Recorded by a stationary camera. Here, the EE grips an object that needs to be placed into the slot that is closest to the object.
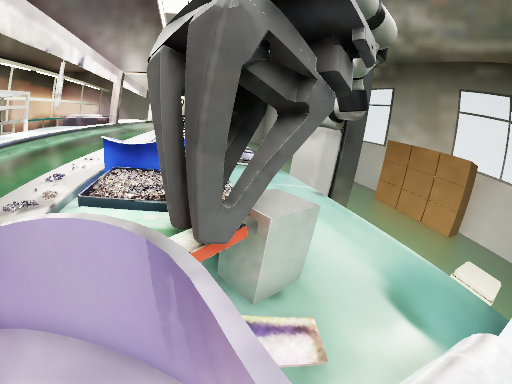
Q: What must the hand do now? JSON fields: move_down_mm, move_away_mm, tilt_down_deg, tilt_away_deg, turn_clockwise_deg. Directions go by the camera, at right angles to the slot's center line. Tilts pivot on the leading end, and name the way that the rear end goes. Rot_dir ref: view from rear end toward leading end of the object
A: {"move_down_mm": -1.6, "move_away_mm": -2.9, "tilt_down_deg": -11, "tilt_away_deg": -2, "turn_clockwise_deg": 10}
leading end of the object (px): [234, 225]
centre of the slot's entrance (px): [242, 220]
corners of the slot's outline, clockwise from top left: [230, 205], [258, 221], [256, 235], [229, 218]
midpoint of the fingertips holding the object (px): [197, 235]
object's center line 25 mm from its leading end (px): [187, 247]
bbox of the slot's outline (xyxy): [229, 205, 258, 235]
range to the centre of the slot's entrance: 10.2 cm
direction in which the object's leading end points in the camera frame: [0.68, -0.27, 0.68]
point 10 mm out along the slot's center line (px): [225, 223]
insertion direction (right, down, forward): [0.72, -0.08, 0.69]
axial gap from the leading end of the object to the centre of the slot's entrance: 3.4 mm
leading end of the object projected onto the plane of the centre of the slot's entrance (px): [239, 224]
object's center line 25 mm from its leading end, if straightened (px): [185, 236]
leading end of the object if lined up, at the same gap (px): [236, 221]
